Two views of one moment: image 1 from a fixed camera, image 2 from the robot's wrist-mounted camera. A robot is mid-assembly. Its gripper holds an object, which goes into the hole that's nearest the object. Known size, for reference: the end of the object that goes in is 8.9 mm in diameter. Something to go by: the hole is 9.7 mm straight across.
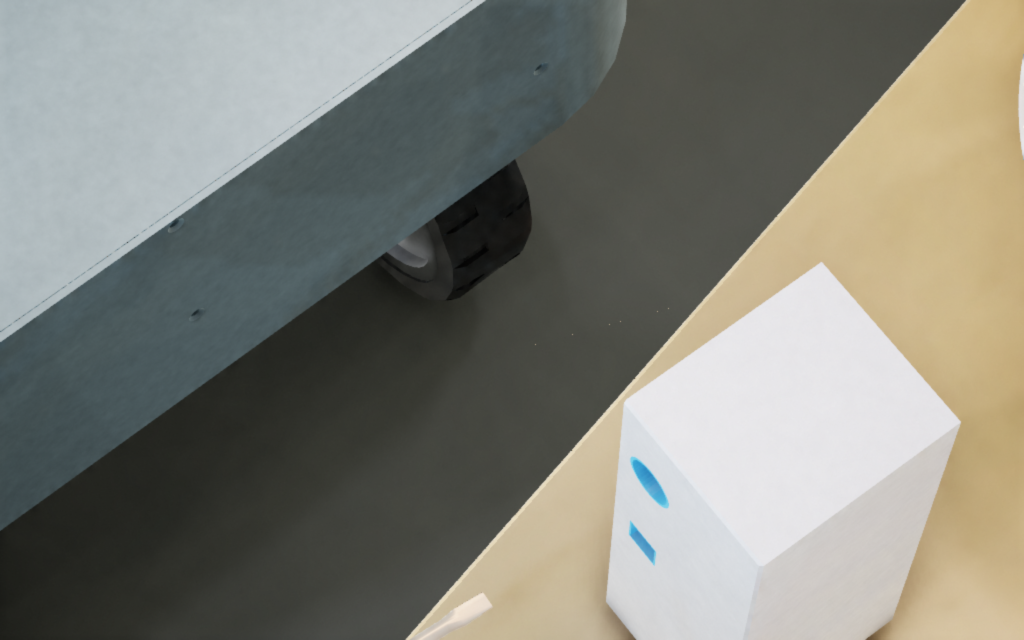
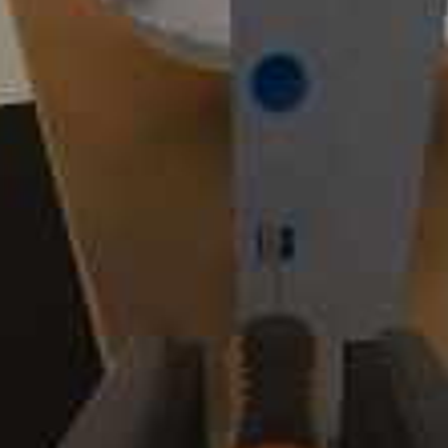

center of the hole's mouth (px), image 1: [649, 482]
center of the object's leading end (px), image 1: [487, 599]
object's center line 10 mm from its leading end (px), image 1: [441, 629]
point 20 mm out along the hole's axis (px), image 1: [559, 547]
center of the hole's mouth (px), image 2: [279, 84]
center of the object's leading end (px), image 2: [272, 226]
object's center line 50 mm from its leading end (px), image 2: [276, 385]
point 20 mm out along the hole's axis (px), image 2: [283, 136]
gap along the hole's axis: 34 mm
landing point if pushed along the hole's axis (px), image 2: [267, 130]
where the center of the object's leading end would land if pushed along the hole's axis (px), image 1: [640, 490]

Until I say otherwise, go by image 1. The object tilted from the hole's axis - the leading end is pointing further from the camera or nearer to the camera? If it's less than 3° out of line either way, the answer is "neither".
further

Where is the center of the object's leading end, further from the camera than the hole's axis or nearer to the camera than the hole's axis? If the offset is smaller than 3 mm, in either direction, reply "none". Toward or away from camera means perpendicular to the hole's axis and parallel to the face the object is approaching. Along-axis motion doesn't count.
further

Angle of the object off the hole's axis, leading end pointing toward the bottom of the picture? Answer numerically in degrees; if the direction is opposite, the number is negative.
3.0

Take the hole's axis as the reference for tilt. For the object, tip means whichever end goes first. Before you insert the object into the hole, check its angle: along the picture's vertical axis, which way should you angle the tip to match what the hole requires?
Up

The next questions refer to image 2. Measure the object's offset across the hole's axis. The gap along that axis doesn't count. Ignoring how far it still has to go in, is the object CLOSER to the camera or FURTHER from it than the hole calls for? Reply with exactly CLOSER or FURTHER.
FURTHER

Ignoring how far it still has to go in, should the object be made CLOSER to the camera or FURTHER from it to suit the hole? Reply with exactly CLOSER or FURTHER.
CLOSER

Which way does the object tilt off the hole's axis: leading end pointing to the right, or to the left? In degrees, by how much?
right, 0.6°
